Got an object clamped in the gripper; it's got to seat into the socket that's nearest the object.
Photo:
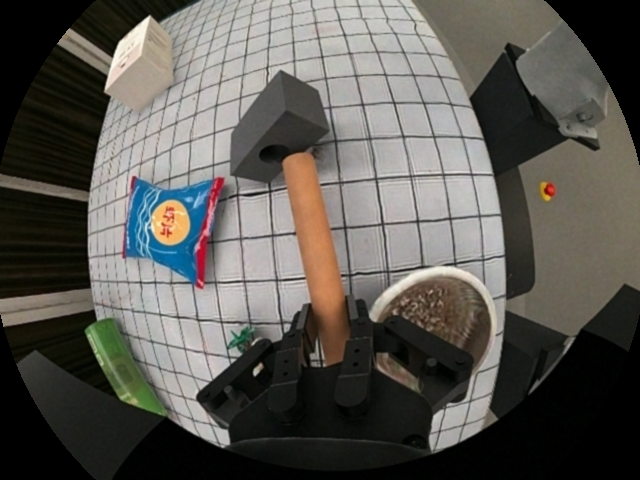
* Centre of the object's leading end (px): (297, 160)
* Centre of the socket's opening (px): (274, 154)
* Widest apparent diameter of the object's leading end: 32 px
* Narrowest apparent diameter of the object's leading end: 14 px
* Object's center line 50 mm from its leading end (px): (310, 217)
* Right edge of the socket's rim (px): (290, 152)
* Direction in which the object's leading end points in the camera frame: [-0.22, -0.97, 0.10]
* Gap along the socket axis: 9.9 mm
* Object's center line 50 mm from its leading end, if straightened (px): (307, 215)
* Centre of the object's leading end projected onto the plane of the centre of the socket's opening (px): (296, 151)
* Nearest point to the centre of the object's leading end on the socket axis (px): (275, 163)
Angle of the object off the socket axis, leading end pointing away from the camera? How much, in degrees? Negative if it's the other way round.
-8
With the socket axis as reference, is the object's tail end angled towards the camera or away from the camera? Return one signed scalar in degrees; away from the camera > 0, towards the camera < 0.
8
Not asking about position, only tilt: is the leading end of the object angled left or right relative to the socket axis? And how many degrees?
Left, 3°
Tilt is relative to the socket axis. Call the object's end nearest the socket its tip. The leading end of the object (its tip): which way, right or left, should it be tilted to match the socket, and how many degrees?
Right, 3°
